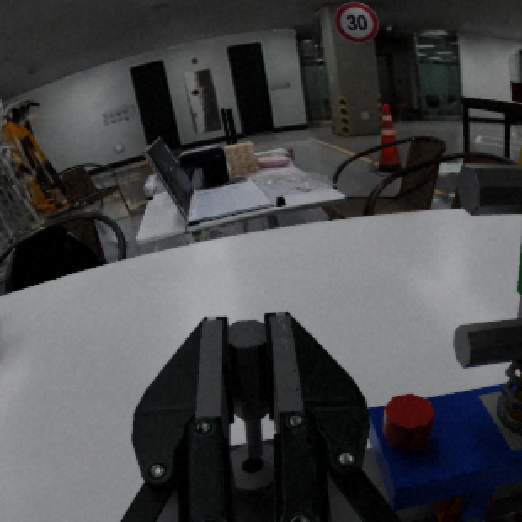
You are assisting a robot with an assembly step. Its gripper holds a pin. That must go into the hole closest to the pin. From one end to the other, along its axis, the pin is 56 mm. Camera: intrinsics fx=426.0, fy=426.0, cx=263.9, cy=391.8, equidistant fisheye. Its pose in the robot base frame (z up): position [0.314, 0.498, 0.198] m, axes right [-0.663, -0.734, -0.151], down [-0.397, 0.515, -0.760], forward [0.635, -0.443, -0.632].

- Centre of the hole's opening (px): (252, 465)
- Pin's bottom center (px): (255, 454)
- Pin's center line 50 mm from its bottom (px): (248, 348)
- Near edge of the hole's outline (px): (254, 471)
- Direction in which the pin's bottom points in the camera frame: [0.03, 0.74, 0.68]
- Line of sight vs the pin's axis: 39.1 degrees
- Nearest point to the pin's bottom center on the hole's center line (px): (250, 458)
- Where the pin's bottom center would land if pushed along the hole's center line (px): (256, 461)

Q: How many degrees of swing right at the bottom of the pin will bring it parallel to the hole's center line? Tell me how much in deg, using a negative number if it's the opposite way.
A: 6.3

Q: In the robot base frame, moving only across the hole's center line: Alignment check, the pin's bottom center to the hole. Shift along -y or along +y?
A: +y

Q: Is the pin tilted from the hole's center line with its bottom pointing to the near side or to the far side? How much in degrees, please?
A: Far side, 4.3 degrees

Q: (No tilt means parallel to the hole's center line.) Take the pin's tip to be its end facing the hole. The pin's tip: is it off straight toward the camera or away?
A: Away, by 4.3°.

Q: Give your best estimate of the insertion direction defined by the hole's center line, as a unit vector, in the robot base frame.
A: [0.00, 0.00, -1.00]

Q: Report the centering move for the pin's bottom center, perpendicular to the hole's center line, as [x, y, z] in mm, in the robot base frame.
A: [-0.3, 2.4, 0.0]
